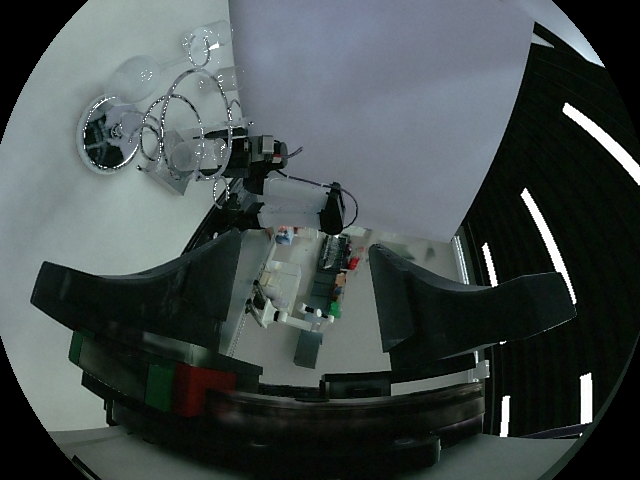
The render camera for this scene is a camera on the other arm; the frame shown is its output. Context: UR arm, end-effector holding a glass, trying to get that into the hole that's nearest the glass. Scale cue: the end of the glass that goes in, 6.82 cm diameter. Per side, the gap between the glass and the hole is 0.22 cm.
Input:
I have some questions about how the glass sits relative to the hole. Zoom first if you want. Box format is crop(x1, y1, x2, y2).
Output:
crop(140, 110, 240, 210)
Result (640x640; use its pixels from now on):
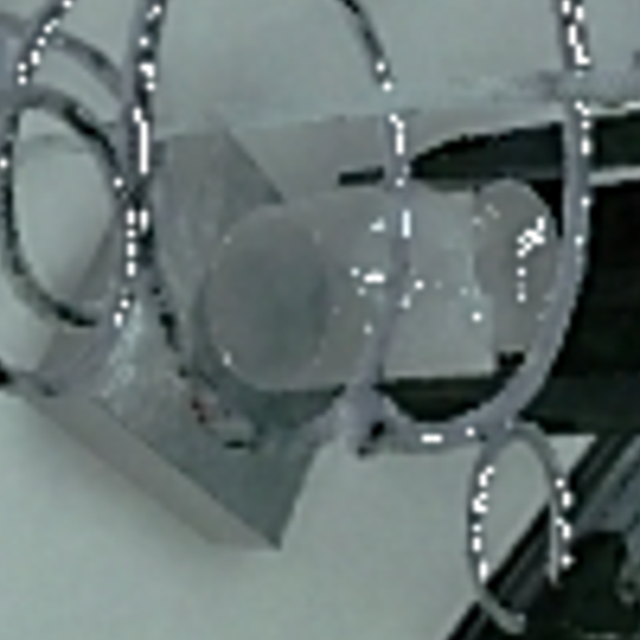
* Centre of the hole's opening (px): (249, 347)
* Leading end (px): (273, 298)
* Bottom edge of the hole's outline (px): (248, 447)
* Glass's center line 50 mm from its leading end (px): (372, 284)
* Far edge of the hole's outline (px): (312, 344)
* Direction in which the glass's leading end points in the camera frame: [-0.98, -0.09, 0.19]
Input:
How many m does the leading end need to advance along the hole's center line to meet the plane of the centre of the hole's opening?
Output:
Can't tell exactly from this far: about 0.0000 to 0.0180 m. A closer look would settle it.
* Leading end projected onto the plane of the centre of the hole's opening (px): (265, 299)
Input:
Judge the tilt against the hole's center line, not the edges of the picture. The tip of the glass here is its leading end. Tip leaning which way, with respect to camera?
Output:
Away from the camera.
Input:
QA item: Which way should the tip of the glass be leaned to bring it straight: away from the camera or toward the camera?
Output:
The tip should be leaned 3° toward the camera.
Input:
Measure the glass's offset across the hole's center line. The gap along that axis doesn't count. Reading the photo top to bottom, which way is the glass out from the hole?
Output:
Toward the top
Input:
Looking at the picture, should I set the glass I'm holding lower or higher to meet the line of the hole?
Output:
lower
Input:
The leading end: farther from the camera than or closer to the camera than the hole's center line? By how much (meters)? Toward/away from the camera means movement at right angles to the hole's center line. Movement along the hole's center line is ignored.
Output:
Unclear from this view: somewhere between 0.0020 m closer and 0.0130 m farther. I'd look again from closer, or from another side.
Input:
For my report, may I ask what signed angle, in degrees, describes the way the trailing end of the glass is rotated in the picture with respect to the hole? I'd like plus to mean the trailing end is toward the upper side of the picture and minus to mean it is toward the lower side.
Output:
+4°
